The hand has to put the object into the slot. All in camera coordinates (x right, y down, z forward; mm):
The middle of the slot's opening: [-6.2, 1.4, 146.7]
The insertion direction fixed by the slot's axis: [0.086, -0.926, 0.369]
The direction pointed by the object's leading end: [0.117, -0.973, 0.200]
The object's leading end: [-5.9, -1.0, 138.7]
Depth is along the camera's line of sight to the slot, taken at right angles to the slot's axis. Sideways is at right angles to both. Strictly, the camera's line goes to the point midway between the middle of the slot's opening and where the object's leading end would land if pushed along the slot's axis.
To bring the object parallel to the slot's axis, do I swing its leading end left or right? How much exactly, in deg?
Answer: Left, 1.1 degrees
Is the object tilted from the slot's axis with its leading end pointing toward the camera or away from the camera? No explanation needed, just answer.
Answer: Toward
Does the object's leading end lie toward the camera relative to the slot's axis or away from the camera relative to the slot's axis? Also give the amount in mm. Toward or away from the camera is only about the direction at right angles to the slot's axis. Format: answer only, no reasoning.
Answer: Toward, 8.3 mm
